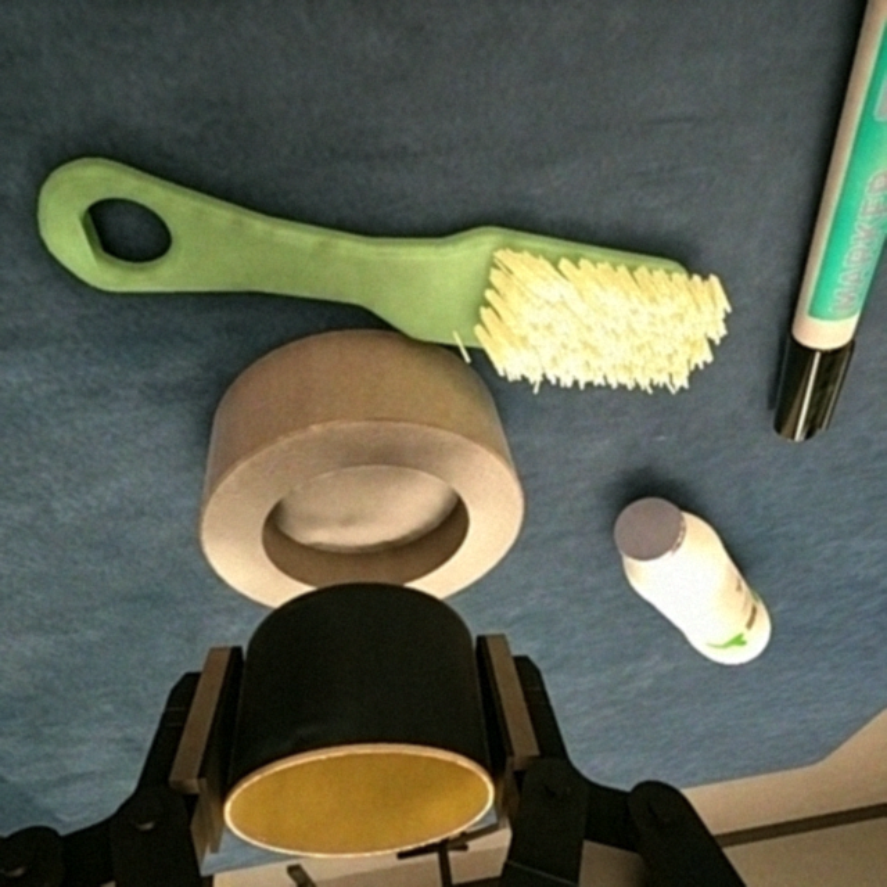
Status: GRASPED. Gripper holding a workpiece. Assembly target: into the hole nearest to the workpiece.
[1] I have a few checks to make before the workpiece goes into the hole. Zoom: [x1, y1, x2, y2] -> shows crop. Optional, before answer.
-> [160, 340, 660, 840]
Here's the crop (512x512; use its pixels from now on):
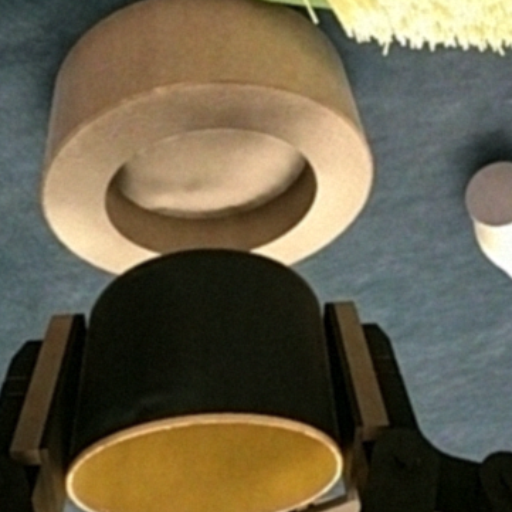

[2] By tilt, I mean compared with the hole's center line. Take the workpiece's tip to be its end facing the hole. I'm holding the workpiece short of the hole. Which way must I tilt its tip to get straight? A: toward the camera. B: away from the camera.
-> A

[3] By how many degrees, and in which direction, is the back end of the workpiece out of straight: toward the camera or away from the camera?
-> 4°, toward the camera

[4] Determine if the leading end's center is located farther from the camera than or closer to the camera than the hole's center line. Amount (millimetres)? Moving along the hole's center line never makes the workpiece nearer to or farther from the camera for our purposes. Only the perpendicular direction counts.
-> farther, 4.2 mm

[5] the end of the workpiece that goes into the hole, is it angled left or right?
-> right

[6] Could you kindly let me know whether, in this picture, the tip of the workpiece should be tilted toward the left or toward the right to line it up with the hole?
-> The tip should be tilted toward the left.

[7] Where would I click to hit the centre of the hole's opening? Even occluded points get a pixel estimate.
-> (213, 200)

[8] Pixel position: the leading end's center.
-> (207, 306)

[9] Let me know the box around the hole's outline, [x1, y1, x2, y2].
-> [104, 128, 317, 258]

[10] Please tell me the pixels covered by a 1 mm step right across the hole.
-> 3.6

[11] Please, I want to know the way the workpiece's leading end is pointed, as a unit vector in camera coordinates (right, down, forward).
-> [-0.10, -0.65, 0.75]

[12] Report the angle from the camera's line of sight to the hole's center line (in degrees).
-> 53 degrees

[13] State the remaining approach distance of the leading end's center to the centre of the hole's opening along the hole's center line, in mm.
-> 29.9 mm

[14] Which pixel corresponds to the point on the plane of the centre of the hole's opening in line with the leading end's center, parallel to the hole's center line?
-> (200, 211)

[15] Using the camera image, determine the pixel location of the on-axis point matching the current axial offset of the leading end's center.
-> (222, 296)

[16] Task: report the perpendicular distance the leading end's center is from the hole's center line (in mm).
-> 5.7 mm
